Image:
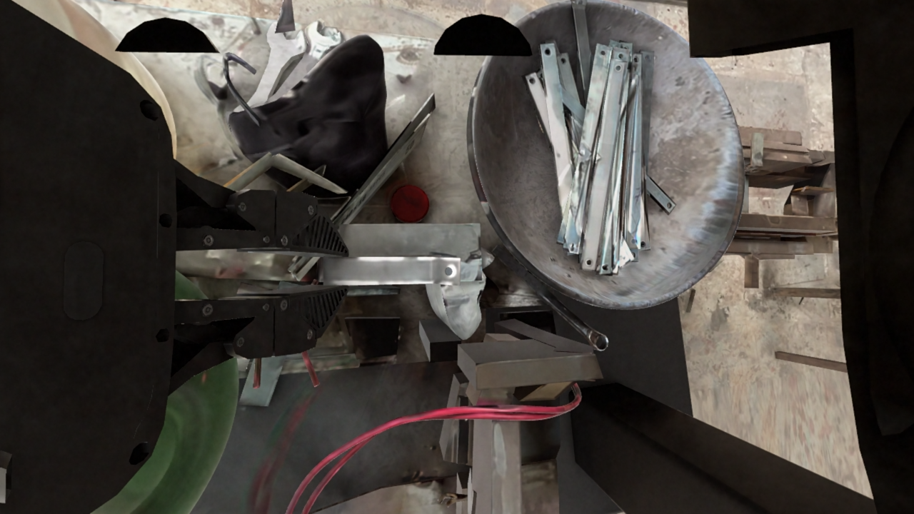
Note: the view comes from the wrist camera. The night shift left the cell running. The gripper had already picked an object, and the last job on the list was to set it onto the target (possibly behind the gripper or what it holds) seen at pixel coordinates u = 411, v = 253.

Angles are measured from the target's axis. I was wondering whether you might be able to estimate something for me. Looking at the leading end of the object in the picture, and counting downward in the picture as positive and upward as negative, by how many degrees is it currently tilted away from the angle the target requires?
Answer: -7°
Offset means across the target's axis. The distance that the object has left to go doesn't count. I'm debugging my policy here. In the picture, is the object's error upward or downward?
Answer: Downward
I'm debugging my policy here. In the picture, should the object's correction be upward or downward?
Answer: Upward
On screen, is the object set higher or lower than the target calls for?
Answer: lower
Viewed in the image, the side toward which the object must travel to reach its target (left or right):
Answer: Right
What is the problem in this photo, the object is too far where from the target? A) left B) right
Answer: A
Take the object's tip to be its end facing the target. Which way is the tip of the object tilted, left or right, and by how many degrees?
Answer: Left, 10 degrees
